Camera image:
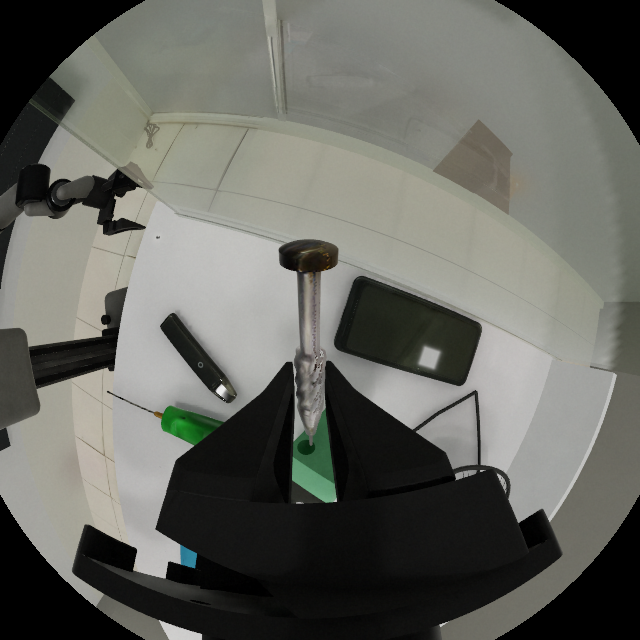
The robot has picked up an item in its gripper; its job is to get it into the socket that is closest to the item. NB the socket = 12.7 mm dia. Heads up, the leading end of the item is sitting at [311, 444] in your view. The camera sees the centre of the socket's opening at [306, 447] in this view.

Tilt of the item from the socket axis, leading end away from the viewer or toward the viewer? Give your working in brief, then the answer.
Leading end at [311, 444]
50 mm back along its center line: [309, 400]
If it were straight, that would be at [309, 395]
The difference has a component of 4.9 px toward the viewer
At about 1.48 px/mm, that's 4.9 / 1.48 = 3.3 mm
Its tail end leans asin(3.3 / 50) = 4° that way, so its leading end points away from the viewer
Final answer: away
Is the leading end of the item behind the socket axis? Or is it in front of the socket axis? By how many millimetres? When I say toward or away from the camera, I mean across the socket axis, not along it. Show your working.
Leading end at [311, 444], socket at [306, 447]
Gap along the axis ≈ 12.1 mm
Pushed straight in, it lands at [311, 452]
Its miss has a component of 5.7 px toward the viewer
Scale that way ≈ 1.21 px/mm
Offset = 5.7 / 1.21 = 4.7 mm
Final answer: 4.7 mm in front
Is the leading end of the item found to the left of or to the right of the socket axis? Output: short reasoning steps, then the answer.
Leading end at [311, 444], socket at [306, 447]
Gap along the axis ≈ 12.1 mm
Pushed straight in, it lands at [311, 452]
Its miss has a component of 4.8 px to the right
Scale that way ≈ 1.44 px/mm
Offset = 4.8 / 1.44 = 3.3 mm
Final answer: right
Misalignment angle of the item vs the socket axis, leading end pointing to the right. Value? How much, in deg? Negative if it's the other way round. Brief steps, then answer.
Leading end at [311, 444]
50 mm back along its center line: [309, 400]
If it were straight, that would be at [309, 395]
The difference has a component of 0.5 px to the right
At about 1.98 px/mm, that's 0.5 / 1.98 = 0.3 mm
Its tail end leans asin(0.3 / 50) = 0° that way
Final answer: 0
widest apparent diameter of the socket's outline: 18 px
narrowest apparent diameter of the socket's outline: 15 px
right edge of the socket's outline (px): [315, 446]
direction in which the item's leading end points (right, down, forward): [-0.02, 0.82, 0.58]
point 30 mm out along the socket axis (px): [304, 423]
